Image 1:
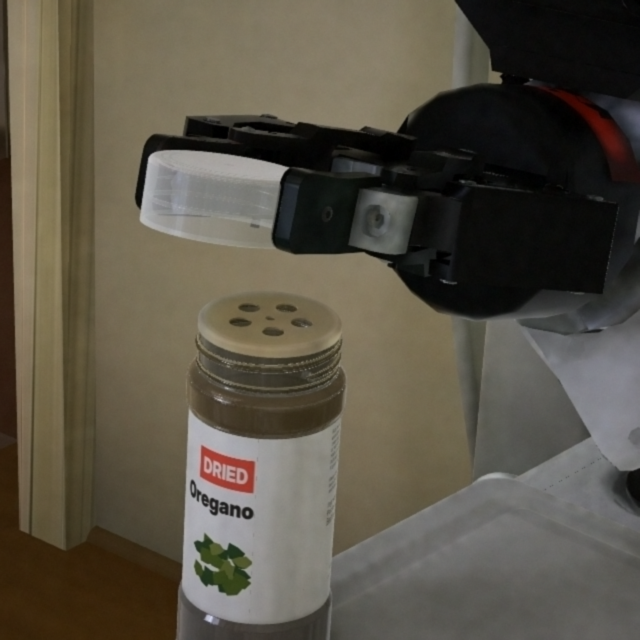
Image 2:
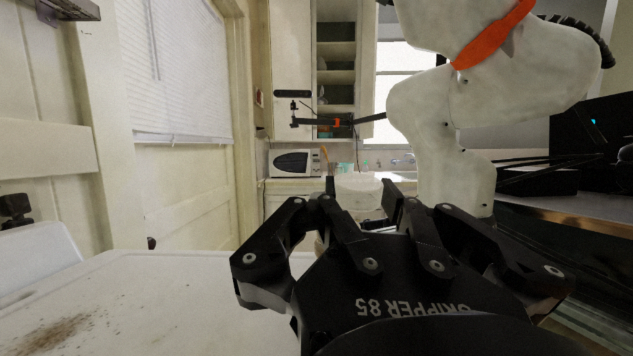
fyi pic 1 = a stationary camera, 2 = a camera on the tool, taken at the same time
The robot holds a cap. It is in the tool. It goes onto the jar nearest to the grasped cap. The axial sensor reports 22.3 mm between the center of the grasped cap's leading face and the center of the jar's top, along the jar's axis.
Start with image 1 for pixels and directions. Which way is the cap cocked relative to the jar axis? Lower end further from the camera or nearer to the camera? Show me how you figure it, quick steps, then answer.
If it were straight, the cap would be seen about 68° from end-on
It's seen about 80° from end-on
Its rear end leans 80 - 68 = 12° further from the camera, so its lower end points nearer to the camera
Final answer: nearer
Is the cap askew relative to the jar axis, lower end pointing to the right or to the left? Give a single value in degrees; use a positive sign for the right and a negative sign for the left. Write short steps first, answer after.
Lower end at (219,230)
10 mm back along its center line: (224,194)
If it were straight, that would be at (220,196)
The difference has a component of 3.7 px to the right
At about 3.69 px/mm, that's 3.7 / 3.69 = 1.0 mm
Its rear end leans asin(1.0 / 10) = 6° that way, so its lower end points to the left
Final answer: -6
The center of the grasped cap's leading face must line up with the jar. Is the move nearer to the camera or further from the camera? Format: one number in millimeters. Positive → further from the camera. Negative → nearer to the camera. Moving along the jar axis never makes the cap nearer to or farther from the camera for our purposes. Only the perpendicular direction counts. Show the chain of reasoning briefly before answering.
Image 1: lower end at (219,230), jar at (270,317)
Image 2: lower end at (355,199), jar at (338,224)
Let g be the gap along the axis, d the offset away from image 1's camera, and s the offset to the right in image 1
s ≈ -14.8 mm
In image 1 it looks 23.0 mm out along the axis: 0.91 g + 0.41 d + 0.01 s = 23.0
In image 2 it looks 15.4 mm across the axis (right is positive): 0.7 d - 0.71 s = 15.4
Solving: g = 22.3 mm, d = 7.0 mm
Final answer: -7.0
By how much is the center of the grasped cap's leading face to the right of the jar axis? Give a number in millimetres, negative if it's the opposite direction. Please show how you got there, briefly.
Lower end at (219,230), jar at (270,317)
Gap along the axis ≈ 22.3 mm
Pushed straight on, it lands at (216,305)
Its miss has a component of 53.9 px to the left
Scale that way ≈ 3.64 px/mm
Offset = 53.9 / 3.64 = 14.8 mm
Final answer: -14.8
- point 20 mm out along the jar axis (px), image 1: (273,250)
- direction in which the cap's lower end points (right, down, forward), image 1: [-0.15, 0.97, 0.20]
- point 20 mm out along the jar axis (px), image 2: (338,203)
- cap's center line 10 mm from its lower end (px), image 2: (356,189)
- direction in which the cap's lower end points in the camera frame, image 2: [-0.03, 0.93, 0.36]
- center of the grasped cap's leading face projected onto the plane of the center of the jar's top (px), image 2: (355,222)
